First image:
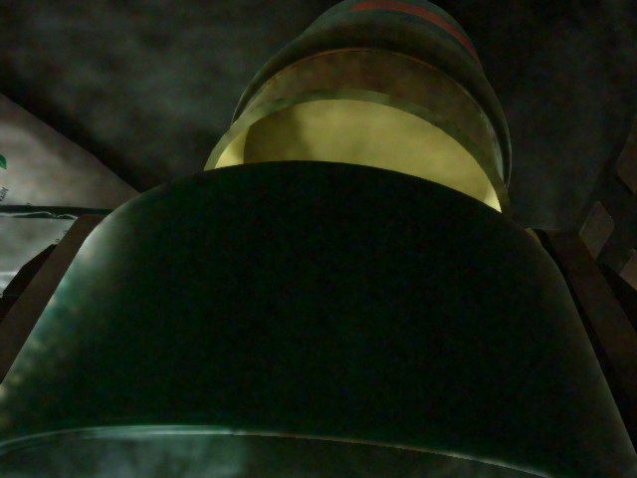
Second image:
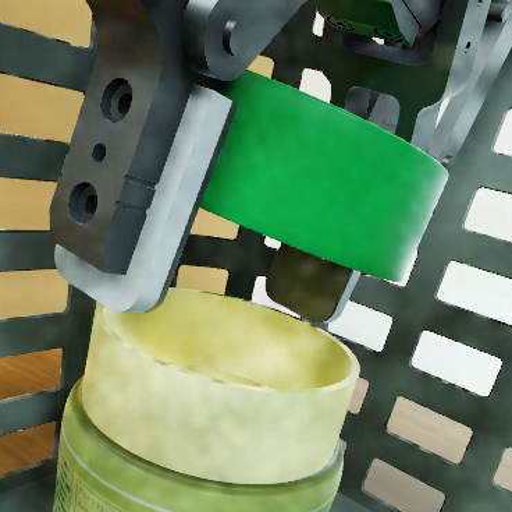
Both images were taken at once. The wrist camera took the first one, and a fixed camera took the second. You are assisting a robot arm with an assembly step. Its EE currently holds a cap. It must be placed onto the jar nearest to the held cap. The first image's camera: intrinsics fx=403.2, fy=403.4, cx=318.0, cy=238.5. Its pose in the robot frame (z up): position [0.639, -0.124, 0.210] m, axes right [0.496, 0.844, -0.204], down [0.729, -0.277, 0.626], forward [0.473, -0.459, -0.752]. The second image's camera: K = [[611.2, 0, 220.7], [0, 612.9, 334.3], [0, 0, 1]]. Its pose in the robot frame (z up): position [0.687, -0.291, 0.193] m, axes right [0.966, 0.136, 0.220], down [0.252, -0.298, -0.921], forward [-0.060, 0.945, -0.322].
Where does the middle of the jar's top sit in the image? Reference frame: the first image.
(344, 243)
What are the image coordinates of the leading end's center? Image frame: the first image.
(315, 353)
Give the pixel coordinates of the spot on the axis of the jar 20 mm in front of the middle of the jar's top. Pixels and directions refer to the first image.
(325, 321)
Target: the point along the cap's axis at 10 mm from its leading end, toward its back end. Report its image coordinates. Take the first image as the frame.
(310, 421)
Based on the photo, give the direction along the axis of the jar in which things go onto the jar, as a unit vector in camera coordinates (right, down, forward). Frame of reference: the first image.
[0.20, -0.63, 0.75]
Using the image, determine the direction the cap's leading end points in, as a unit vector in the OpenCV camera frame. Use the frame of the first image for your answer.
[0.06, -0.71, 0.70]
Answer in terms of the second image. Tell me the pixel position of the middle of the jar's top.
(229, 331)
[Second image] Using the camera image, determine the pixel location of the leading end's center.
(253, 217)
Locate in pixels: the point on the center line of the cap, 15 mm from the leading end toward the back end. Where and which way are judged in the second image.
(281, 150)
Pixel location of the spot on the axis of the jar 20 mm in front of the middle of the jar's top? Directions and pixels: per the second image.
(249, 247)
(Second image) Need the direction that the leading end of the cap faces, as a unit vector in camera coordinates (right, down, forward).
[-0.38, 0.89, 0.25]
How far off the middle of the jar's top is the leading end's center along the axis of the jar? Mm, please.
26.6 mm
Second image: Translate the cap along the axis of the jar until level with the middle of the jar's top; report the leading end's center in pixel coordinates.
(226, 330)
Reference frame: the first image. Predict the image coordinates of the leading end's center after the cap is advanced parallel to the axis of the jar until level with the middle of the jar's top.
(343, 240)
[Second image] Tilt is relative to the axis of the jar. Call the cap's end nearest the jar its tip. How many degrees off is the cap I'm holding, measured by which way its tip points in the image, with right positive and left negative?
-9.1°
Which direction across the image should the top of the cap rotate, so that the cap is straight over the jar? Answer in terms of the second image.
Left
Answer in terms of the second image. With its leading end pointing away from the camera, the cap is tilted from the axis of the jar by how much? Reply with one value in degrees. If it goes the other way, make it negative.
-4.0
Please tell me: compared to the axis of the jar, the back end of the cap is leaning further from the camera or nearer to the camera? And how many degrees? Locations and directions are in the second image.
Further, 4.0°
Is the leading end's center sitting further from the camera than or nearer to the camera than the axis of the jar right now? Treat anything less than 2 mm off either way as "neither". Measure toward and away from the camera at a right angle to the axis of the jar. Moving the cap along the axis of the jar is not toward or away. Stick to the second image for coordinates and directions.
neither
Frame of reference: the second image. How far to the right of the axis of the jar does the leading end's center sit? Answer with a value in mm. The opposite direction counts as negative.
-0.7
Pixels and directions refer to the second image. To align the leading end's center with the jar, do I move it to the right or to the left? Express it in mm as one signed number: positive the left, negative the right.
-0.7
